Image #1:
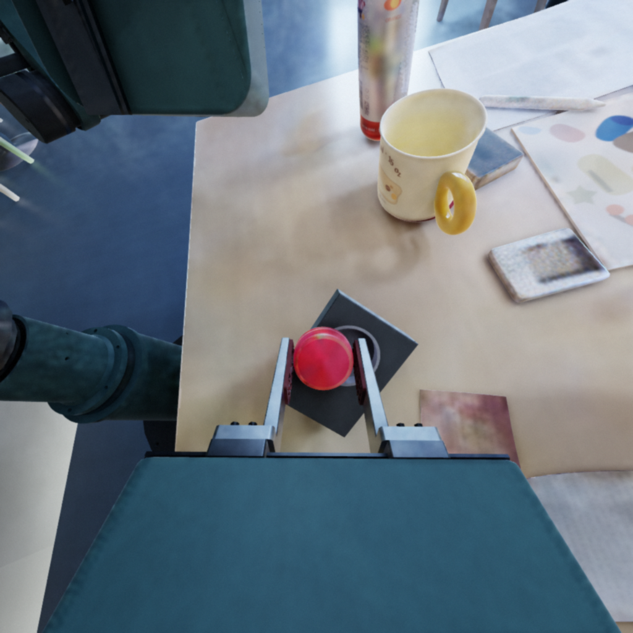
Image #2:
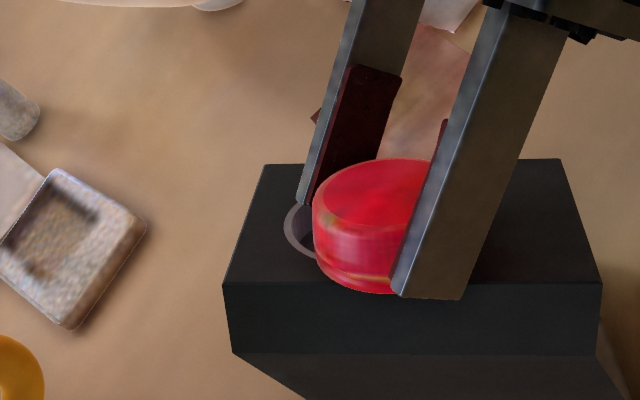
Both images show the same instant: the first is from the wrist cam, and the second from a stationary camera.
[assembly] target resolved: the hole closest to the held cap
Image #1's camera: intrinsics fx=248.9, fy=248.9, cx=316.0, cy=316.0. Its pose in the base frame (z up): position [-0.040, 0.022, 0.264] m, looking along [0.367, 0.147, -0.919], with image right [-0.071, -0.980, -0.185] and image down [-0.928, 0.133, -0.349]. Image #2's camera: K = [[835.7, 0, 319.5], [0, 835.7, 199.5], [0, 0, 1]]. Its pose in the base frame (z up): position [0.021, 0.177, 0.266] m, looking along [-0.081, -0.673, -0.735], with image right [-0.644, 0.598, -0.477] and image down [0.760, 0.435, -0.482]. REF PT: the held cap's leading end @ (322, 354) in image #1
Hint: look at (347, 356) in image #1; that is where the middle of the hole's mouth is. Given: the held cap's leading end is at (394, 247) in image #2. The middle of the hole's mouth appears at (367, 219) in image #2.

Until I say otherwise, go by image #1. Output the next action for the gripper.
Swing the held cap's tail end 3 degrees away from the camera, pivoting on its leading end. Shift the held cap 17.2 mm right and 5.0 mm away from the camera. Then slide it straight in.
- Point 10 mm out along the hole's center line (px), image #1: (349, 362)
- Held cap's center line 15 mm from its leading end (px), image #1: (323, 362)
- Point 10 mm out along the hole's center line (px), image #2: (365, 188)
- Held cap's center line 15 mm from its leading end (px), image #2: (389, 197)
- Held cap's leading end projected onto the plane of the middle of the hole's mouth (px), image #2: (394, 250)
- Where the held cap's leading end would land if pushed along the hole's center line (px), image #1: (322, 353)
